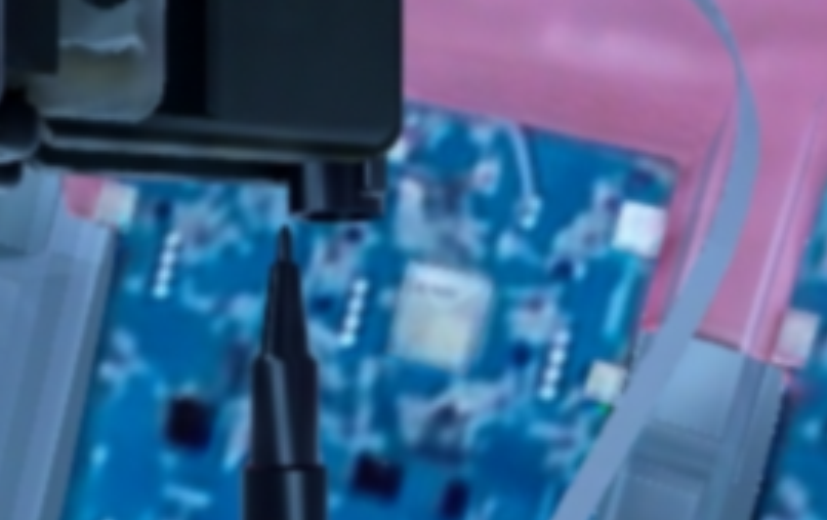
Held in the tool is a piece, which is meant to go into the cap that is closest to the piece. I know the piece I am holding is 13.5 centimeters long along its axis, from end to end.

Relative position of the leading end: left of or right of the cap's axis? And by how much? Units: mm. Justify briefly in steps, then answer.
Leading end at [285, 224], cap at [335, 216]
Gap along the axis ≈ 1.7 mm
Pushed straight in, it lands at [285, 208]
Its miss has a component of 50.8 px left
Scale that way ≈ 9.03 px/mm
Offset = 50.8 / 9.03 = 5.6 mm
Final answer: Left, 5.6 mm

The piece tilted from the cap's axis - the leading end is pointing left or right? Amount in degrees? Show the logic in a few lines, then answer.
Leading end at [285, 224]
20 mm back along its center line: [284, 408]
If it were straight, that would be at [283, 408]
The difference has a component of 1.3 px right
At about 9.16 px/mm, that's 1.3 / 9.16 = 0.1 mm
Its back end leans asin(0.1 / 20) = 0° that way
Final answer: 0°

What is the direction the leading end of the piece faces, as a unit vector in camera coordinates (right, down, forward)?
[0.00, -1.00, -0.04]

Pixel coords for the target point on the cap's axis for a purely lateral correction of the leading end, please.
[335, 231]
